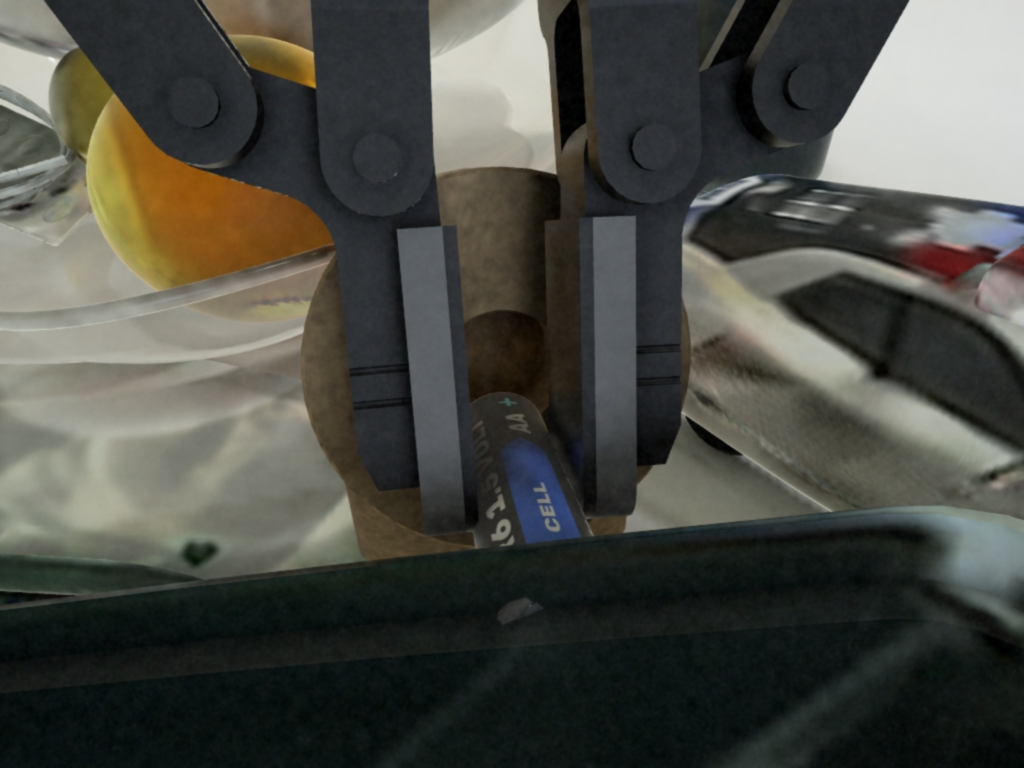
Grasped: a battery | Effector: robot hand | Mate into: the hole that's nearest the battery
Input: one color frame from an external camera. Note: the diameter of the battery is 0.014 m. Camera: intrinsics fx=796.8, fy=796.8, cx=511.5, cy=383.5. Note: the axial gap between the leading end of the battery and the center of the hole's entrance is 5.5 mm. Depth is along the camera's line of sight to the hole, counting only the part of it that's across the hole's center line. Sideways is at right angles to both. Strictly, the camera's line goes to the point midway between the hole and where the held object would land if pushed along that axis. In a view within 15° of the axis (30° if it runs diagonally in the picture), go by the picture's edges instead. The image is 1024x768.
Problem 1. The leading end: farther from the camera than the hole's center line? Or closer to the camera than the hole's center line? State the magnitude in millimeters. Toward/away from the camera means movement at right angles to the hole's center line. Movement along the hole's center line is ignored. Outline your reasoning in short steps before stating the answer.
Leading end at (498, 429), hole at (502, 370)
Gap along the axis ≈ 5.5 mm
Pushed straight in, it lands at (495, 418)
Its miss has a component of 41.6 px farther from the camera
Scale that way ≈ 5.86 px/mm
Offset = 41.6 / 5.86 = 7.1 mm
Answer: 7.1 mm farther
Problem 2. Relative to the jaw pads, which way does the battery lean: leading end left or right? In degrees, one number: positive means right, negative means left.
0
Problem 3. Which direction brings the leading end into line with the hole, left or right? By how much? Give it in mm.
4.1 mm right
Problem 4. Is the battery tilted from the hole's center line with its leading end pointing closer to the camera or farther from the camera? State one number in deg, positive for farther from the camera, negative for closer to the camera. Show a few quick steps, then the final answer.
If it were straight, the battery would be seen about 19° from end-on
It's seen about 26° from end-on
Its tail end leans 26 - 19 = 7° farther from the camera, so its leading end points closer to the camera
Answer: -7
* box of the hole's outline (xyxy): [440, 309, 562, 428]
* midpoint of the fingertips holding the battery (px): (516, 451)
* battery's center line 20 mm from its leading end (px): (518, 492)
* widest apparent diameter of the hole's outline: 123 px
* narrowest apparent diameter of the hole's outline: 117 px
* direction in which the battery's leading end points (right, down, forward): [-0.14, -0.37, 0.92]
